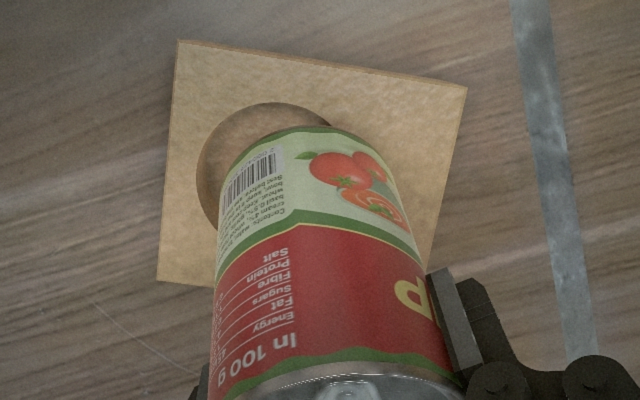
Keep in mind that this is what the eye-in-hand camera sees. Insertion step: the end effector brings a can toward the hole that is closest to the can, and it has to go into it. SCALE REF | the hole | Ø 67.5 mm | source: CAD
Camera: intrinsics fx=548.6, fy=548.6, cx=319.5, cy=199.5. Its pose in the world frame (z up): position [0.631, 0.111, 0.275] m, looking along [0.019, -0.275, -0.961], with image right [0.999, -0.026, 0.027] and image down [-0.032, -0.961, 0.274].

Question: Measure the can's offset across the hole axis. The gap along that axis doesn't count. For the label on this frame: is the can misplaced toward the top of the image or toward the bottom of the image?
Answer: Top
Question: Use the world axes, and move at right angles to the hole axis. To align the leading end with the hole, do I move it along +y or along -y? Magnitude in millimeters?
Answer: 0.5 mm -y
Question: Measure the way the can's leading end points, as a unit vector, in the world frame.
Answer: [-0.07, 0.40, -0.92]
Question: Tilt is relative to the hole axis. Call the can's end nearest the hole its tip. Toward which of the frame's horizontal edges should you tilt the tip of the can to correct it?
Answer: Toward the bottom edge
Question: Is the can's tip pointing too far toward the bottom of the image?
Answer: No
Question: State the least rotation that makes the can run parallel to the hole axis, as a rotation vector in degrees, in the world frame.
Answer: [-23, -4, 0]
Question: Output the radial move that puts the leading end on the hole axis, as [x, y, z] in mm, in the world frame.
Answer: [-13.3, -0.5, 0.0]
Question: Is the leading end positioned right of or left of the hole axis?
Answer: right
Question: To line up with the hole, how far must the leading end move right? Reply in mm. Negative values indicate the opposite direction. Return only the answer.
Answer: -13.3
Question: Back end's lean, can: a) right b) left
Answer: a
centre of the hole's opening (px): (275, 182)
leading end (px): (307, 194)
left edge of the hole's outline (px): (196, 183)
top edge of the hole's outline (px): (274, 102)
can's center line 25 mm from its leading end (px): (313, 238)
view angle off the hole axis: 14 degrees
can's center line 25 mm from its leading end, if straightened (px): (307, 213)
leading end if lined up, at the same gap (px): (272, 196)
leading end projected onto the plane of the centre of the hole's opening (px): (307, 180)
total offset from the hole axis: 13.3 mm
